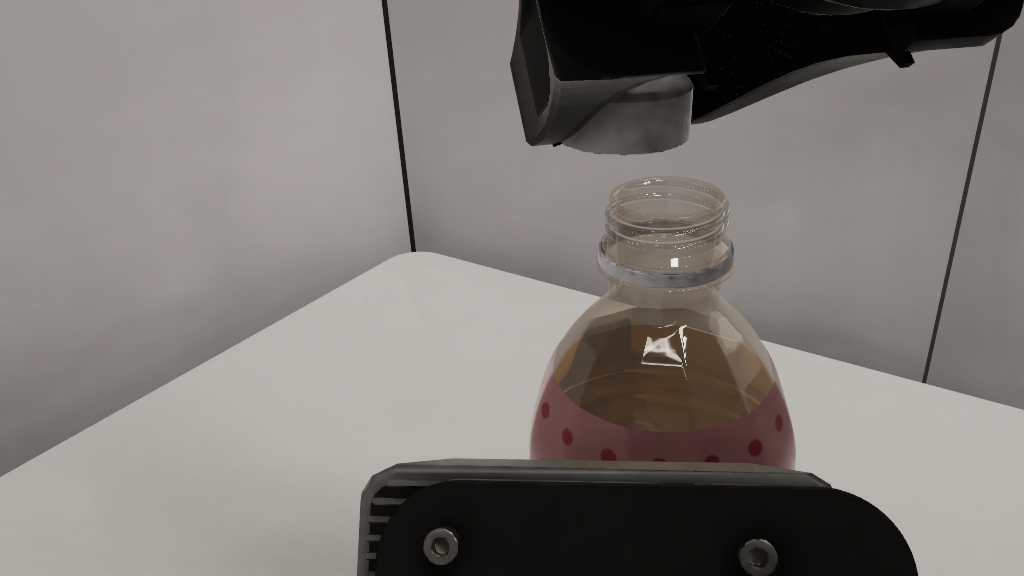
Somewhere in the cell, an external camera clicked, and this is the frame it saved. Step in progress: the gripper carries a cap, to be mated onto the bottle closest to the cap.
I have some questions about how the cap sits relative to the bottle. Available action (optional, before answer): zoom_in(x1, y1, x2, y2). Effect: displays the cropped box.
zoom_in(400, 20, 780, 400)
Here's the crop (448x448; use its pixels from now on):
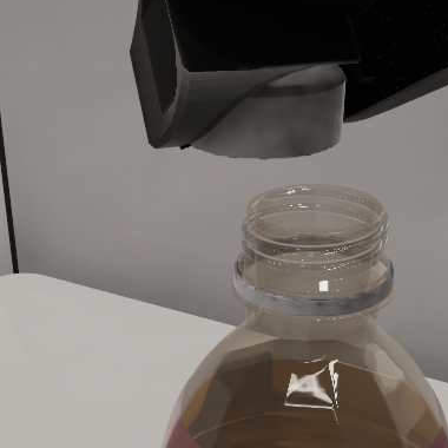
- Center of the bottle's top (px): [313, 206]
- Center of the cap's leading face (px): [261, 135]
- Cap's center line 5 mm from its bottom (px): [262, 109]
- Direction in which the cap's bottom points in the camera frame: [0.03, 0.89, 0.45]
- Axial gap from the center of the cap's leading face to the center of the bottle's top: 0.94 cm
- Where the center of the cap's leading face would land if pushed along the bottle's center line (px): [261, 182]
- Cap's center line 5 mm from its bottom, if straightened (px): [261, 110]
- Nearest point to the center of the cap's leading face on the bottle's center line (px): [315, 156]

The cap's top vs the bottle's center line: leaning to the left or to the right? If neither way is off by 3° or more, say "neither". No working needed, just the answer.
neither

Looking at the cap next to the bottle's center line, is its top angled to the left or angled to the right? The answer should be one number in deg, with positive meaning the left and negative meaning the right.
-1

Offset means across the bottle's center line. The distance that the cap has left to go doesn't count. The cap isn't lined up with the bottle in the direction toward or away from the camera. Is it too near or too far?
Too far

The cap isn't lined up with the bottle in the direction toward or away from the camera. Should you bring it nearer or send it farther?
Nearer

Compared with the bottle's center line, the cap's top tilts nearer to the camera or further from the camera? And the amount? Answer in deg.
Further, 1°
